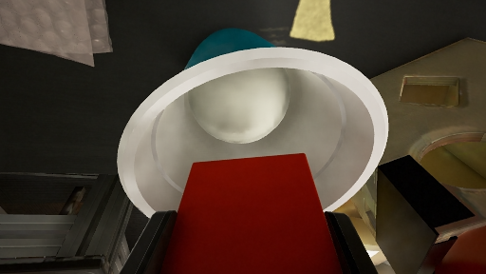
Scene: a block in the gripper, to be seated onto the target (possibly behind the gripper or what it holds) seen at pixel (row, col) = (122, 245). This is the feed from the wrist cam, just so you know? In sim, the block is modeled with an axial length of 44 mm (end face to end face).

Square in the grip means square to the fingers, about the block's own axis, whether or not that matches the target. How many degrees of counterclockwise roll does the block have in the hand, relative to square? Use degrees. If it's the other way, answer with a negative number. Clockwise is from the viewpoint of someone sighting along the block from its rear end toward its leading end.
6
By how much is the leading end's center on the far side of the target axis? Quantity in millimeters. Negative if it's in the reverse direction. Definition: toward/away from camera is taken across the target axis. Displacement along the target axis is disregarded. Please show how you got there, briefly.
Leading end at (253,191), target at (245,122)
Gap along the axis ≈ 36.7 mm
Pushed straight on, it lands at (242,139)
Its miss has a component of 16.4 px away from the camera
Scale that way ≈ 1.38 px/mm
Offset = 16.4 / 1.38 = 11.9 mm
Answer: 11.9
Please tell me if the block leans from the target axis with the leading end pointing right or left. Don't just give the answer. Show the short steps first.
Leading end at (253,191)
30 mm back along its center line: (254,266)
If it were straight, that would be at (268,266)
The difference has a component of 13.8 px left
At about 2.99 px/mm, that's 13.8 / 2.99 = 4.6 mm
Its rear end leans asin(4.6 / 30) = 9° that way, so its leading end points right
Answer: right
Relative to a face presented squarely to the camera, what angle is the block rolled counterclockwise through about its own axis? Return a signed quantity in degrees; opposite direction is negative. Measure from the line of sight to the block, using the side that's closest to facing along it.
6
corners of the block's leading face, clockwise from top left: (192,161), (305,151), (301,215), (216,220)
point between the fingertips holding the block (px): (248,230)
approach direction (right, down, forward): [-0.13, -0.63, 0.77]
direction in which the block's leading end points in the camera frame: [0.03, -0.62, 0.79]
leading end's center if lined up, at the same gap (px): (258,173)
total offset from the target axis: 12.5 mm
